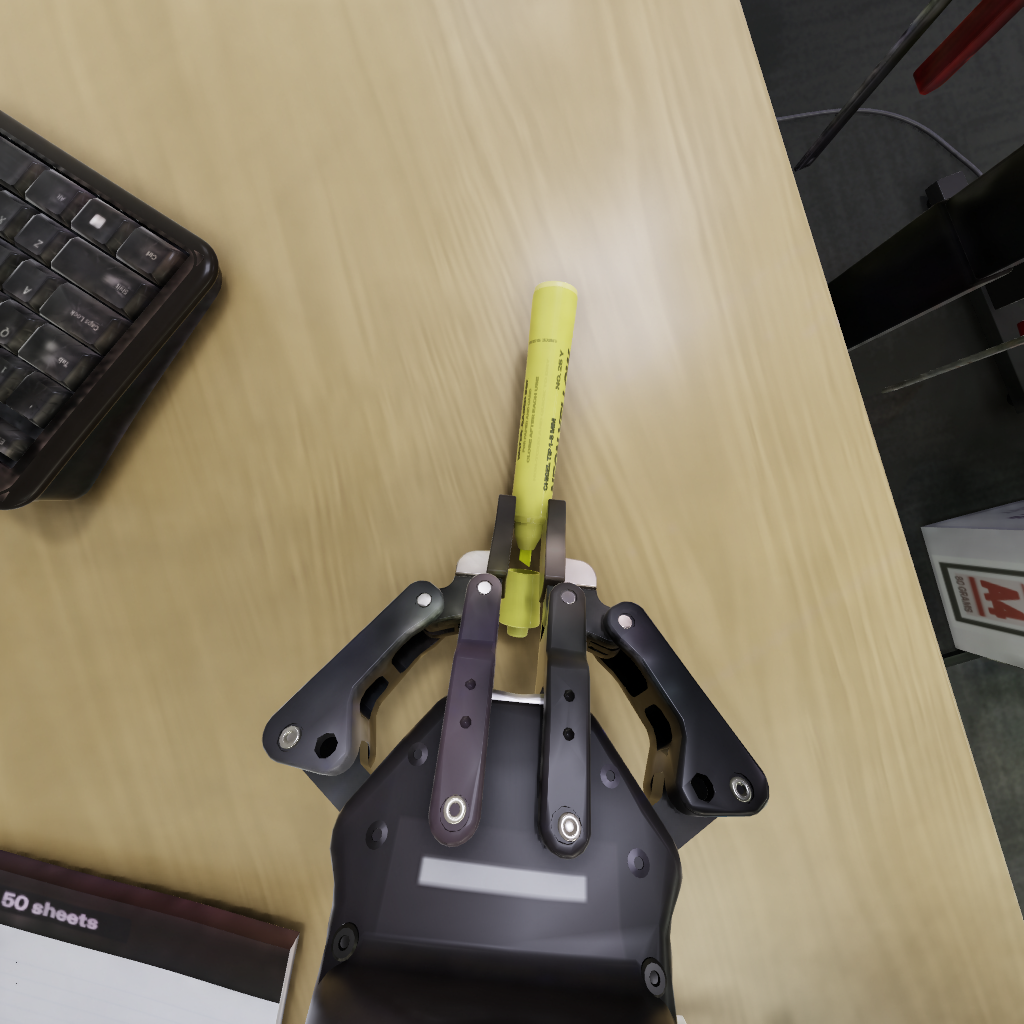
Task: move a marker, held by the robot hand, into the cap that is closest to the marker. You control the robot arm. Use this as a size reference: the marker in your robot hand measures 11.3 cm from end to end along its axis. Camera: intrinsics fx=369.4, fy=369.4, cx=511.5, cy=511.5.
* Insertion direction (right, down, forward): [-0.12, 0.99, -0.01]
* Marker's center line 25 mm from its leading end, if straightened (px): (532, 508)
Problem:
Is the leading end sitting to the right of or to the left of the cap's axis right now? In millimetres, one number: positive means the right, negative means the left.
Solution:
0.6
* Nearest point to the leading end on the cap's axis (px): (525, 564)
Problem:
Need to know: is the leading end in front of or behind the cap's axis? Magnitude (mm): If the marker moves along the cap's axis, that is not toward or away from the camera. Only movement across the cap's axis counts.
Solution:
Can't tell exactly from this view: somewhere between 15.0 mm in front and 1.0 mm in front. A closer look or another angle would help.
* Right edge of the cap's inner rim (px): (538, 573)
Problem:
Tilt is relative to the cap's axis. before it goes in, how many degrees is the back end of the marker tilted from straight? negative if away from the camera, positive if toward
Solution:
+8°
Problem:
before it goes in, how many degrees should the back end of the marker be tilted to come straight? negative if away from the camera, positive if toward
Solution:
-8°
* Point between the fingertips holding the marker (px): (529, 512)
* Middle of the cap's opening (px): (524, 571)
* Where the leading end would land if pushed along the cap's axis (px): (525, 572)
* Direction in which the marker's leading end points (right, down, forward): [-0.11, 0.99, 0.12]
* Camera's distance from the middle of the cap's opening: 16.6 cm
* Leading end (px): (526, 565)
